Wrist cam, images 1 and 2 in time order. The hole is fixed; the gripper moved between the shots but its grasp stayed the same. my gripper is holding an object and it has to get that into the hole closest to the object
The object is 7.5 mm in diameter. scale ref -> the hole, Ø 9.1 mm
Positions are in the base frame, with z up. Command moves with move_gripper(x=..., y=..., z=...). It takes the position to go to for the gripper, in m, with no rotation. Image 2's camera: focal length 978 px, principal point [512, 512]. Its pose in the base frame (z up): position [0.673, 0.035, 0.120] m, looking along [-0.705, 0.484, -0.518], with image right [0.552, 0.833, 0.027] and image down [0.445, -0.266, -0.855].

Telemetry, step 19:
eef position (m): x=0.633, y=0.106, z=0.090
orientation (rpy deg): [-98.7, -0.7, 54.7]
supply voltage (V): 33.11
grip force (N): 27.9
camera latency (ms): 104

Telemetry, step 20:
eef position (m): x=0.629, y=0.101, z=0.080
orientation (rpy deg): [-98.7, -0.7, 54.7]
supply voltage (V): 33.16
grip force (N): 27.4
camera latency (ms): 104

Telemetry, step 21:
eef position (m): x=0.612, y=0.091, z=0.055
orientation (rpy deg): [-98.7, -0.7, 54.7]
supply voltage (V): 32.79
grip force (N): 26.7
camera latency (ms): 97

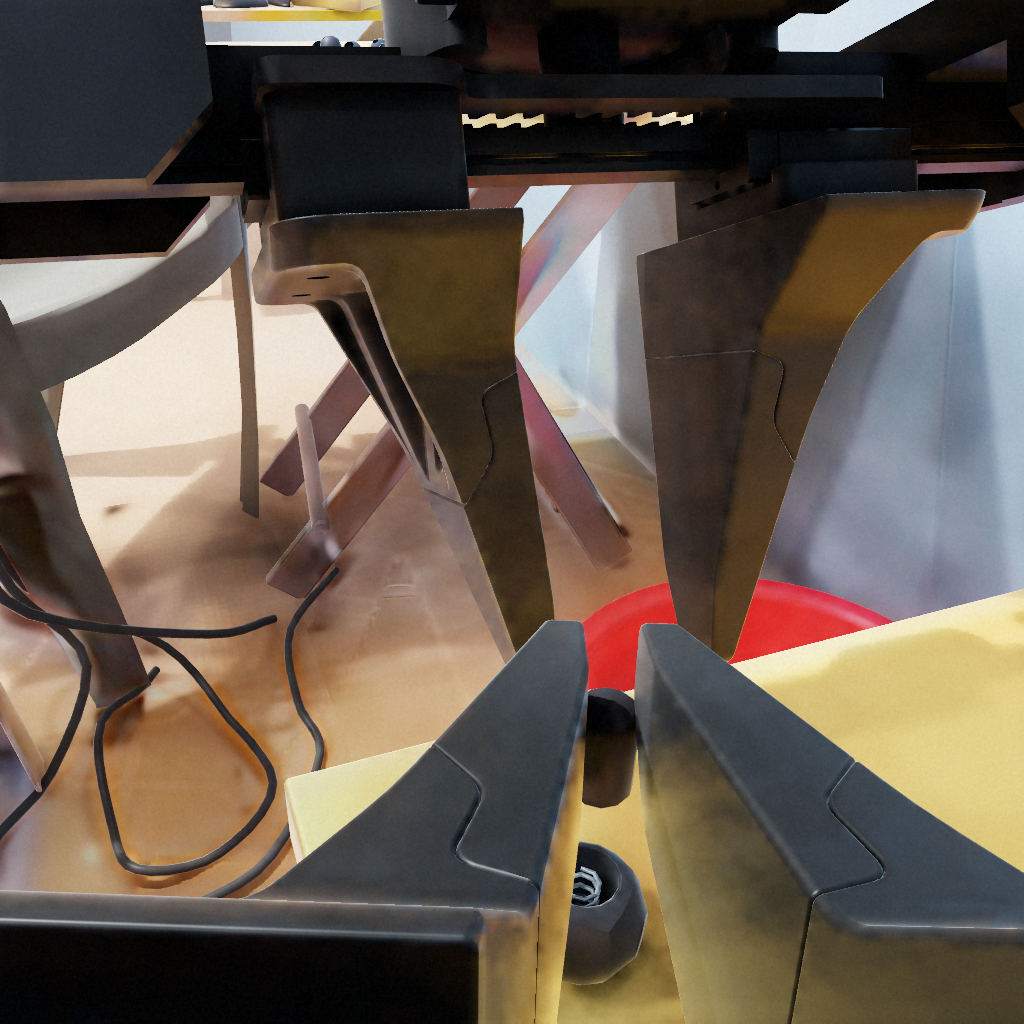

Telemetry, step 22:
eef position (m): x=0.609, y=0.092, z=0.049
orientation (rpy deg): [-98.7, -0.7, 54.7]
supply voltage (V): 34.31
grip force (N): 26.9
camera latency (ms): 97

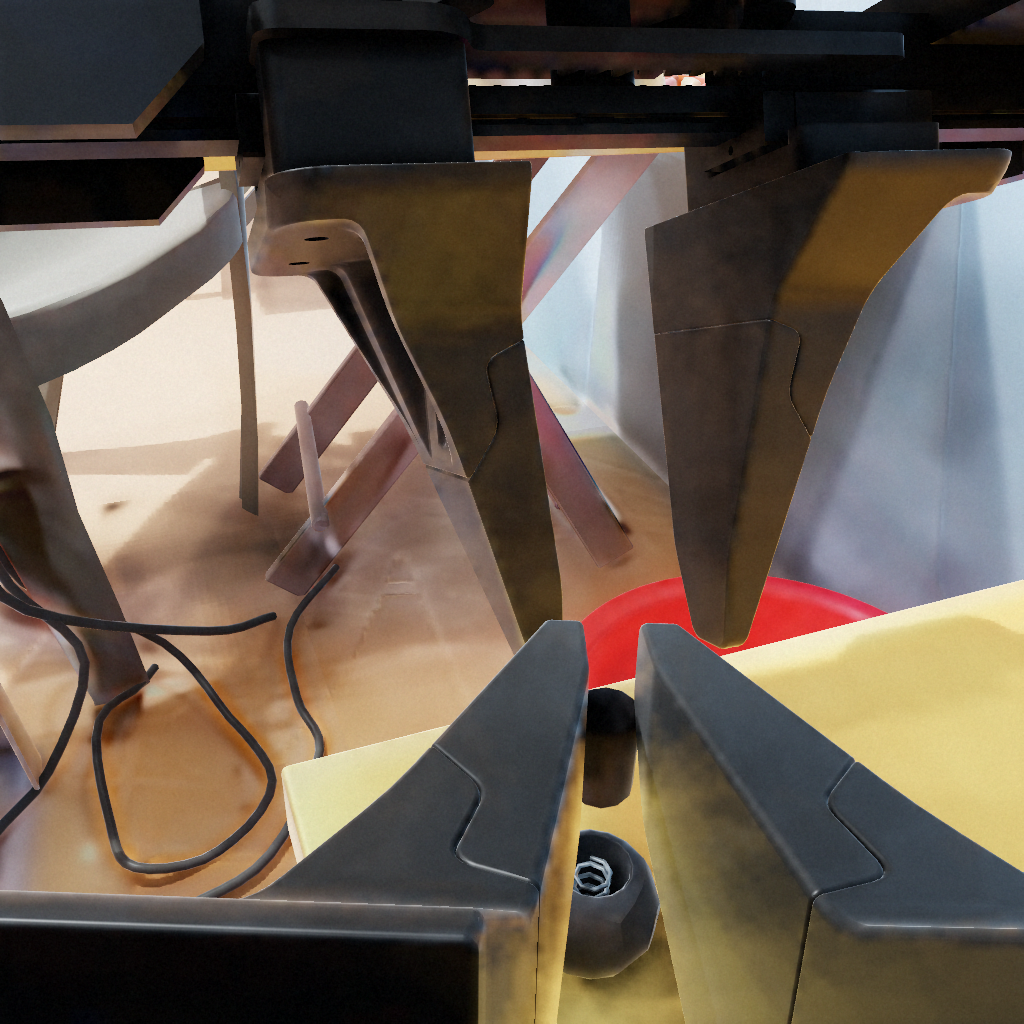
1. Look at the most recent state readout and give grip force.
26.9 N
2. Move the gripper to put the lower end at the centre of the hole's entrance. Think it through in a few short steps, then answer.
Now at x=0.609, y=0.092, z=0.049
Move by x=0.001, y=0.000, z=-0.014
x: 0.609 + 0.001 = 0.610
y: 0.092 + 0.000 = 0.092
z: 0.049 - 0.014 = 0.035
So: move_gripper(x=0.610, y=0.092, z=0.035)
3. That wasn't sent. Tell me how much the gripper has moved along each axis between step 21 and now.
x=-0.003, y=0.001, z=-0.006
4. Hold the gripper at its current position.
move_gripper(x=0.609, y=0.092, z=0.049)
